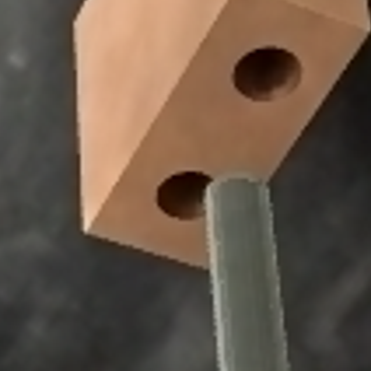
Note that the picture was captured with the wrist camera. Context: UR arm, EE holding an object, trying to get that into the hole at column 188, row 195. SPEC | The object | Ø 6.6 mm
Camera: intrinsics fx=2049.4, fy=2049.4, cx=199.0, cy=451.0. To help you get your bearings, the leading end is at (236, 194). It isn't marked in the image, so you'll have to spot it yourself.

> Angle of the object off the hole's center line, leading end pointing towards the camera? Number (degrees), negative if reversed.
0

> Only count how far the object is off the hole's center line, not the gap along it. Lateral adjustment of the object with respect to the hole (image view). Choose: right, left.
Left

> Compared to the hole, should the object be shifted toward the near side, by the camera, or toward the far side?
Toward the far side, 7.8 mm.

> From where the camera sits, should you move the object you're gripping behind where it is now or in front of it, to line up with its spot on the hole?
Behind
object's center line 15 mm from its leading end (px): (247, 301)
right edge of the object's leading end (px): (268, 191)
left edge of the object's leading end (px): (204, 197)
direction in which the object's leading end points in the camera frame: [-0.06, -0.78, 0.63]
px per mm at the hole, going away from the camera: 6.7
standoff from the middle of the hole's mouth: 8.6 mm
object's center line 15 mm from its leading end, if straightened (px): (248, 300)
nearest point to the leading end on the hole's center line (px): (193, 252)
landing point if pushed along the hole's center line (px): (230, 138)
